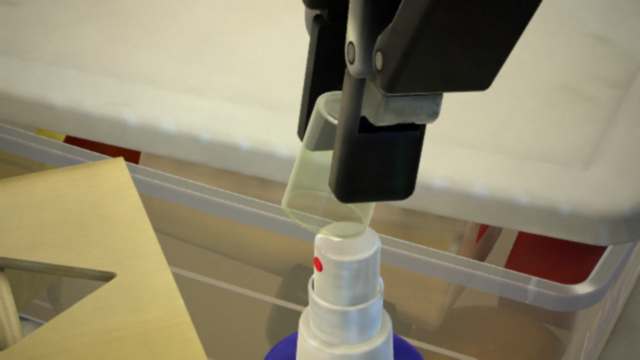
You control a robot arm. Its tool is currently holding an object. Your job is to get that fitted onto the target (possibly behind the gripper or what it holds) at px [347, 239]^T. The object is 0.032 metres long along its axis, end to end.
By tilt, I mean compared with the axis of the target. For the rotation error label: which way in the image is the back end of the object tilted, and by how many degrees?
Right, 16°

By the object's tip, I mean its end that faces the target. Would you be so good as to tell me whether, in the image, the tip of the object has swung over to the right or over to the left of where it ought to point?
It has swung 16° over to the left.

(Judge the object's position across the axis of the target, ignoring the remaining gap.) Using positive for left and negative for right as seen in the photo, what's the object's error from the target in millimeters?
+6.3 mm

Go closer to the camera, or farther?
Farther.

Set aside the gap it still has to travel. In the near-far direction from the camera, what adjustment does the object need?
Move it farther from the camera.

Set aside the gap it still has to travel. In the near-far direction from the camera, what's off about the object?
It's too near the camera.

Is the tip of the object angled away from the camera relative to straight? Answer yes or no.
no

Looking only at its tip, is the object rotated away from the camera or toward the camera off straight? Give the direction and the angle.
Toward the camera, 10°
